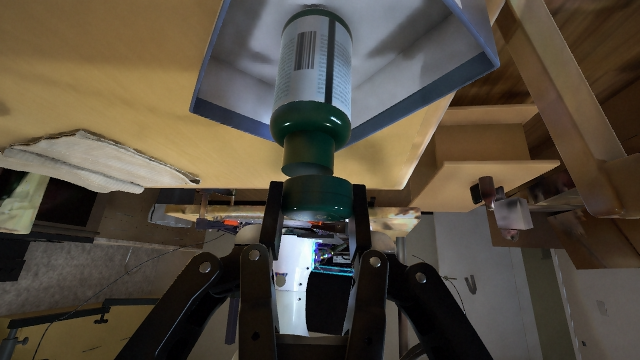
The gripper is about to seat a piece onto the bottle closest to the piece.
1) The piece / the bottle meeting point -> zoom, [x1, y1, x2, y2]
[260, 110, 390, 240]
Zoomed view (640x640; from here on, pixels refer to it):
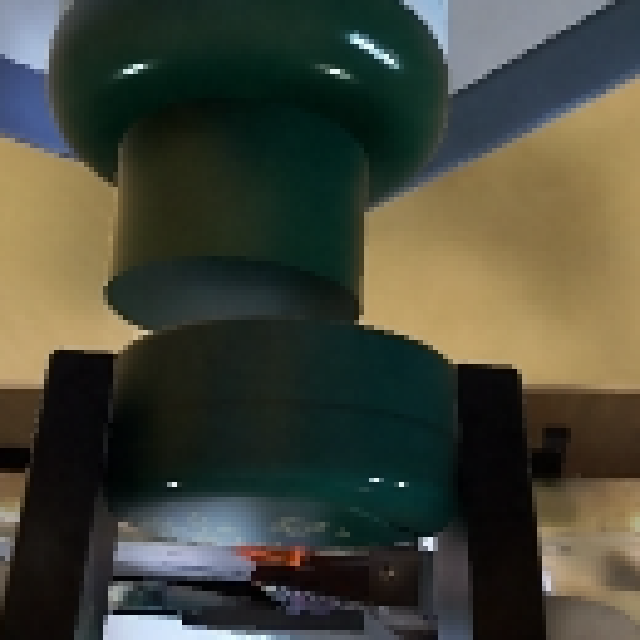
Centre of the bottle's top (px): [233, 307]
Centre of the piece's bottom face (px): [285, 370]
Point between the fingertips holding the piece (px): [283, 405]
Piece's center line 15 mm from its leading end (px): [280, 499]
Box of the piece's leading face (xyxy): [113, 314, 458, 414]
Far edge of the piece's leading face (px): [279, 413]
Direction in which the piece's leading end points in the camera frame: [0.03, -0.95, 0.31]
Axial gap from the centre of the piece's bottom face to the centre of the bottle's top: 9 mm
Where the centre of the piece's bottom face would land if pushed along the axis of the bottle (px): [289, 301]
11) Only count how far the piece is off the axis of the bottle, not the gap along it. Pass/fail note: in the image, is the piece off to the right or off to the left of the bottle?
Off to the right
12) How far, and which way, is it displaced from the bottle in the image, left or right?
7 mm right
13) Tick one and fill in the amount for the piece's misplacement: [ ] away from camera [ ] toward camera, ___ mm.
Toward camera, 3 mm
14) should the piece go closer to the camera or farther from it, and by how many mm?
farther from the camera, 3 mm
